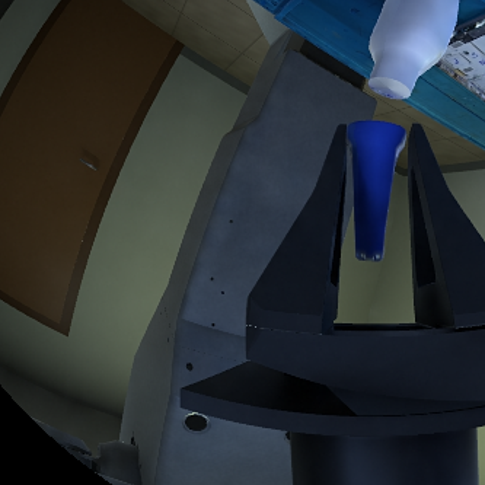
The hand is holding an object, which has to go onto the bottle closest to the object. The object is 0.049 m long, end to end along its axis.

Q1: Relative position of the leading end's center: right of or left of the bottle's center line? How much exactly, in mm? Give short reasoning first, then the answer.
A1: Leading end at (376, 129), bottle at (389, 88)
Gap along the axis ≈ 18.5 mm
Pushed straight on, it lands at (388, 88)
Its miss has a component of 0.9 px left
Scale that way ≈ 2.49 px/mm
Offset = 0.9 / 2.49 = 0.4 mm
So: 0.4 mm left

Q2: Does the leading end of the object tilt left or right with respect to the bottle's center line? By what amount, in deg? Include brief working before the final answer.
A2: Leading end at (376, 129)
30 mm back along its center line: (371, 208)
If it were straight, that would be at (355, 204)
The difference has a component of 15.8 px right
At about 2.85 px/mm, that's 15.8 / 2.85 = 5.5 mm
Its tail end leans asin(5.5 / 30) = 11° that way, so its leading end points left
So: 11° left

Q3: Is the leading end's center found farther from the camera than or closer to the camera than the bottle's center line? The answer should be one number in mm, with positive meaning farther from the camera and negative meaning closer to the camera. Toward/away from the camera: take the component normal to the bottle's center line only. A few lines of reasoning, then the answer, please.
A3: Leading end at (376, 129), bottle at (389, 88)
Gap along the axis ≈ 18.5 mm
Pushed straight on, it lands at (388, 88)
Its miss has a component of 0.4 px closer to the camera
Scale that way ≈ 1.13 px/mm
Offset = 0.4 / 1.13 = 0.4 mm
So: -0.4

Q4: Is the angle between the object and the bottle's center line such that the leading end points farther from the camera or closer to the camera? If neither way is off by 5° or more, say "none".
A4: none
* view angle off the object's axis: 72°
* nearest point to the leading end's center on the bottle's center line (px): (377, 130)
